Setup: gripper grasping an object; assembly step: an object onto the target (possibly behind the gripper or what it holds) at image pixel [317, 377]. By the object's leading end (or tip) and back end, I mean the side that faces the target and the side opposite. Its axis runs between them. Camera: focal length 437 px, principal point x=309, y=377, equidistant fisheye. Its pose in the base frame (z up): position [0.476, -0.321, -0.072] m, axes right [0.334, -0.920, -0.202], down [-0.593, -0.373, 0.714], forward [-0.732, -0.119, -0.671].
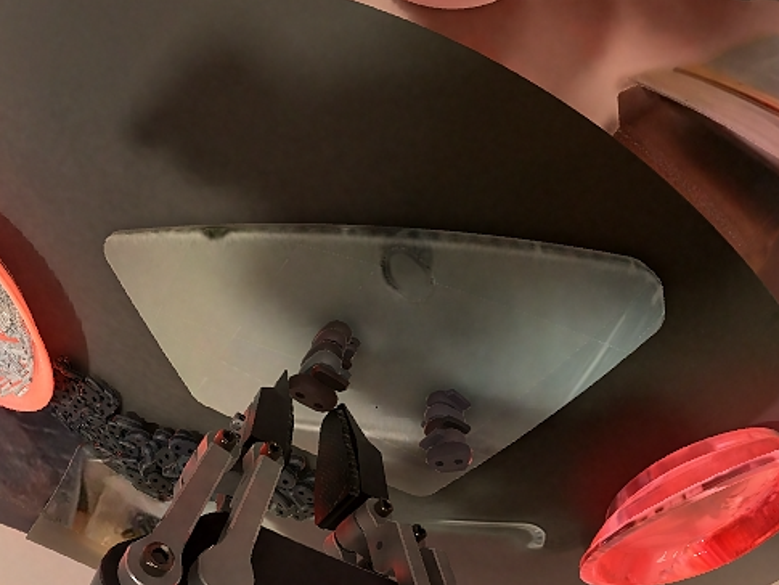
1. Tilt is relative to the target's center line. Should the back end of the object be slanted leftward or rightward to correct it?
It should be slanted rightward.
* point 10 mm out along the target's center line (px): x=312, y=395
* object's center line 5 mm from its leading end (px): x=310, y=396
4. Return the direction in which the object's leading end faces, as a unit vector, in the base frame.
[0.22, -0.04, -0.97]
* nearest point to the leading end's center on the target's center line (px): x=316, y=382
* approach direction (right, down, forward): [0.20, -0.71, 0.67]
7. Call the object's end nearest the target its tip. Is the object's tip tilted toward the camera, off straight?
Yes.
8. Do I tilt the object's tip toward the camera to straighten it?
No.
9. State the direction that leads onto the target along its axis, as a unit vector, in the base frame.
[0.00, 0.00, -1.00]
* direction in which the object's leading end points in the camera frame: [0.31, -0.81, 0.49]
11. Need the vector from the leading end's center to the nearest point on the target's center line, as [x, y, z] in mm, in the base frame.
[2.5, 0.1, 0.0]
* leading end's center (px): x=314, y=385
